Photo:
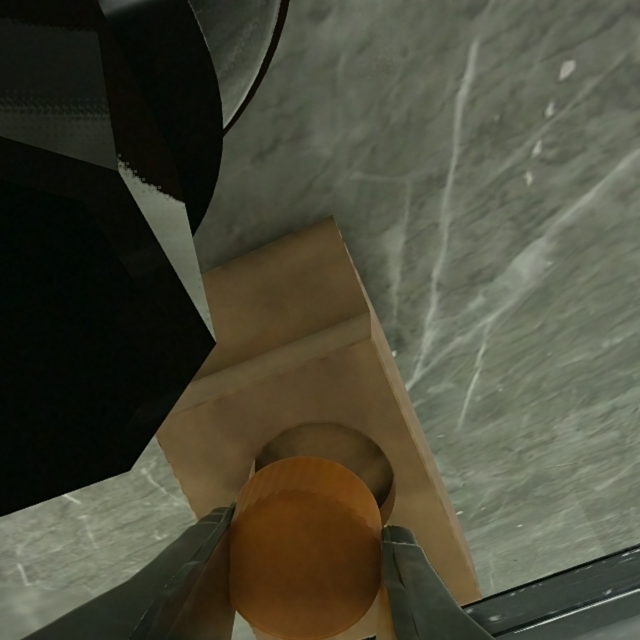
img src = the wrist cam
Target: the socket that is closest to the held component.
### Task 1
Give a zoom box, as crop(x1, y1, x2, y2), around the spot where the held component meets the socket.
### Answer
crop(170, 300, 510, 640)
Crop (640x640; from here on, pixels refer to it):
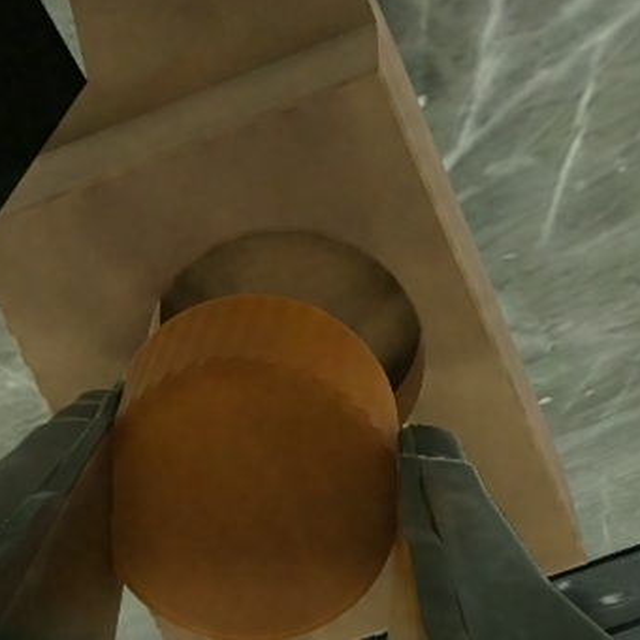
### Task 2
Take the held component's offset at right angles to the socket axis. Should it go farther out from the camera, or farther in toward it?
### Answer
Farther in toward the camera, 3.0 mm.
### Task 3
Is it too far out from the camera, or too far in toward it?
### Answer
Too far out from the camera, 3.0 mm.
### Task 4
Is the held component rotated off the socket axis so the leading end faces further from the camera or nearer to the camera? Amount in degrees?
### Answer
further, 3 degrees
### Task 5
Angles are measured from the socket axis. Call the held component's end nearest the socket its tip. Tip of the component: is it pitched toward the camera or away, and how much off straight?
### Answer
Away, 3°
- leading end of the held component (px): (255, 429)
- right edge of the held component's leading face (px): (397, 447)
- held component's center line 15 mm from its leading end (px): (245, 505)
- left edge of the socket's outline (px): (148, 339)
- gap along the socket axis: 10.4 mm
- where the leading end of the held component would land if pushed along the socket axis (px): (262, 380)
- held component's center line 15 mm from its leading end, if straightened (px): (243, 514)
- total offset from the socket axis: 3.7 mm
